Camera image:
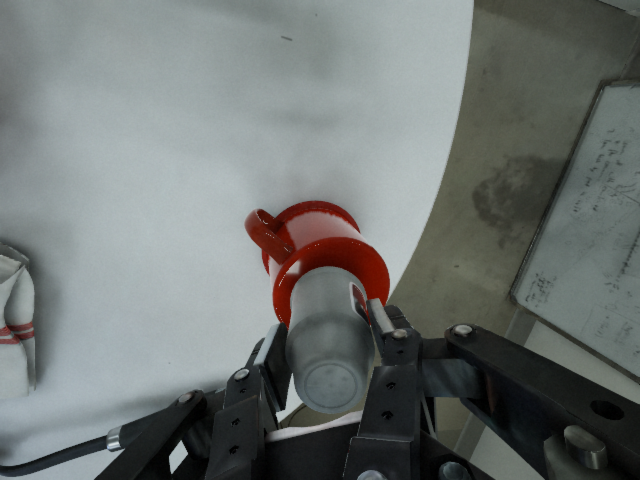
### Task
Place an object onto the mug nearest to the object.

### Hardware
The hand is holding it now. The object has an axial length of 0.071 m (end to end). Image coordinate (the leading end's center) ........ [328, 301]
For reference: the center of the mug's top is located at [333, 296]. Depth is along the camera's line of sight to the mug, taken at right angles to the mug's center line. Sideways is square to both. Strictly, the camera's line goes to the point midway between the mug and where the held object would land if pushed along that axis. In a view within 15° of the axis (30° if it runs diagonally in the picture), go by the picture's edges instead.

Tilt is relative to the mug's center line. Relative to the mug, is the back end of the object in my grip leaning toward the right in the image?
No
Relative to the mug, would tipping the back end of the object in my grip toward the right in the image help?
Yes
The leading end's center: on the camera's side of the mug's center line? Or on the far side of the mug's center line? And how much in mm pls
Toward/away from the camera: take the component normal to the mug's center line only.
camera's side, 6.3 mm
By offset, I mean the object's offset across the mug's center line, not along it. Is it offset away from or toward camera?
Toward
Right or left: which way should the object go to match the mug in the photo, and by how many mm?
Right, 4.0 mm
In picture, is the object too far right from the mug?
No
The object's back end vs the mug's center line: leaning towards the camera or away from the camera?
towards
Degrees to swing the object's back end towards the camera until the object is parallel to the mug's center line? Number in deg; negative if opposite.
-12
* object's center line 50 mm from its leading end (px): [328, 351]
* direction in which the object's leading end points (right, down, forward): [0.03, -0.24, 0.97]
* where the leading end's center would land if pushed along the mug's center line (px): [324, 291]
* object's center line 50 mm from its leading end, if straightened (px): [353, 362]
